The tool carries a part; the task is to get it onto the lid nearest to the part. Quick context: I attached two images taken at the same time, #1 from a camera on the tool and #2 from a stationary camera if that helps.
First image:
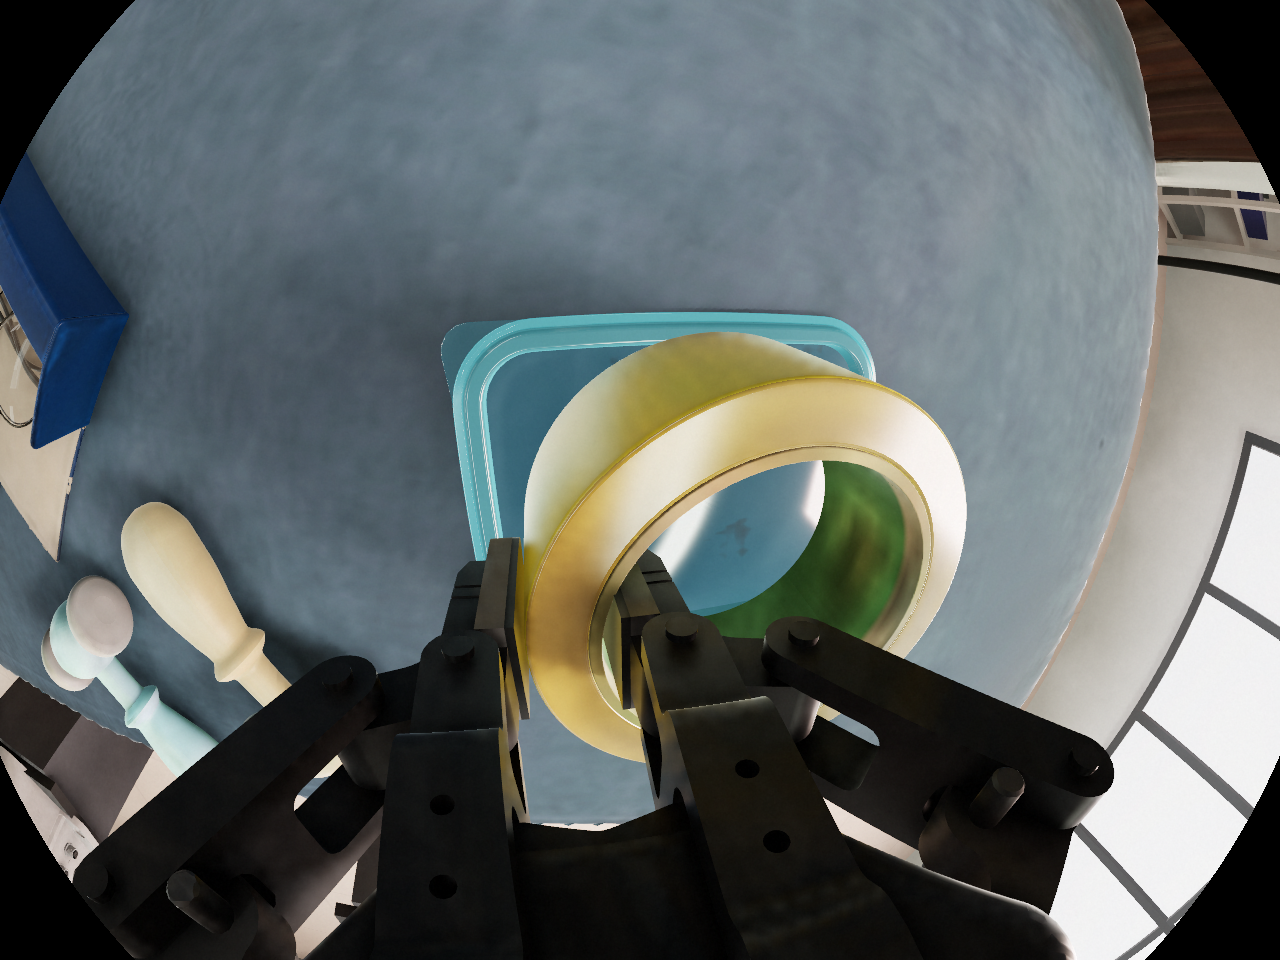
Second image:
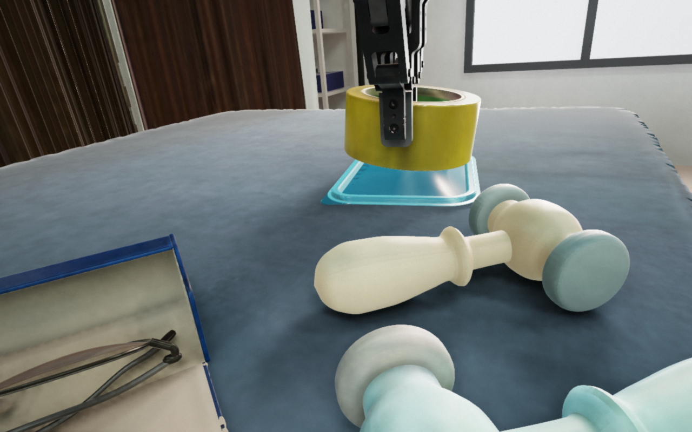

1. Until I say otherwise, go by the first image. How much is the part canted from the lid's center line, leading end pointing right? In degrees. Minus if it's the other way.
1

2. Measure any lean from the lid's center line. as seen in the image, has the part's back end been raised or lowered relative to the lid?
it's been lowered.
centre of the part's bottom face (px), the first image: (710, 517)
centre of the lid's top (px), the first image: (695, 497)
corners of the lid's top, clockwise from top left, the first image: (454, 337), (878, 327), (846, 600), (506, 661)
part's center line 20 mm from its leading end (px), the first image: (735, 555)
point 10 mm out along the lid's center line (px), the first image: (706, 509)
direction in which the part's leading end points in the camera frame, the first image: [-0.20, -0.43, 0.88]
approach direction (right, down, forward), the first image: [-0.22, -0.32, 0.92]
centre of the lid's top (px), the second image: (407, 169)
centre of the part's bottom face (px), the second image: (406, 150)
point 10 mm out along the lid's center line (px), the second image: (407, 158)
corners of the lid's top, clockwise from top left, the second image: (361, 150), (471, 149), (478, 199), (324, 196)
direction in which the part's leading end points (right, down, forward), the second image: [-0.03, 0.90, 0.43]
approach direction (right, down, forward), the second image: [0.07, 0.92, 0.39]
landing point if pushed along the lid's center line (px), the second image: (406, 170)
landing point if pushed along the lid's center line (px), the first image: (691, 496)

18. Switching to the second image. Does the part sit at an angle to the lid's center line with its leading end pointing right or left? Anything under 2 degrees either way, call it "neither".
left

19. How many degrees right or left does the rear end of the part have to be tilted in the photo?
6° left.
